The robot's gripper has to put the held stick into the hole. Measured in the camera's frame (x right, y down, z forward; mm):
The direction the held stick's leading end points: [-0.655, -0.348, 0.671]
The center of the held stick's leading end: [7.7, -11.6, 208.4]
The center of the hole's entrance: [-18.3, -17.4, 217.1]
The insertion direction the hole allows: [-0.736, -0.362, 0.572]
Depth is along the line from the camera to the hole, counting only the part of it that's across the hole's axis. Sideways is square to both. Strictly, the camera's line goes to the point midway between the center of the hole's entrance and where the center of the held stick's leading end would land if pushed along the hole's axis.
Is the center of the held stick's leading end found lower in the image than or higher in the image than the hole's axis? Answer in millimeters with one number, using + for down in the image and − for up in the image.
-6
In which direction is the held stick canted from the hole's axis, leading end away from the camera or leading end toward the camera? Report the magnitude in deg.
7° away
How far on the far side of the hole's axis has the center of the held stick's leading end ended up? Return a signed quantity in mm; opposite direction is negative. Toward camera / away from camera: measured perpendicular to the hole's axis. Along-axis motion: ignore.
8
